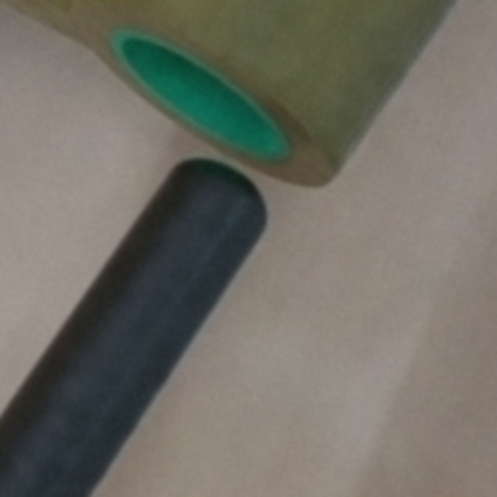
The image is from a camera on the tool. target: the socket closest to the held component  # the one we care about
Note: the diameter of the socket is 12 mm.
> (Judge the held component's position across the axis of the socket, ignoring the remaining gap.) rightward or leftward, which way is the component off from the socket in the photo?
rightward

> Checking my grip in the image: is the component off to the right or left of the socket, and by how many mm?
Right, 5 mm

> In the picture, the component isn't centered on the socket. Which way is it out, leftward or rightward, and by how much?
Rightward, 5 mm

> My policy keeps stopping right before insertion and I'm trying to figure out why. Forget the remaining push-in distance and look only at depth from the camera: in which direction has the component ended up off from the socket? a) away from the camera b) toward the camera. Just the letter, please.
b

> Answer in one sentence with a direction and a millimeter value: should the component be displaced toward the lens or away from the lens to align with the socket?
It should be displaced 2 mm away from the lens.

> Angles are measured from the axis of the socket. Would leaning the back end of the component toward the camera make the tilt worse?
Yes

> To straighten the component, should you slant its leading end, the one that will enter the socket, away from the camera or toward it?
toward
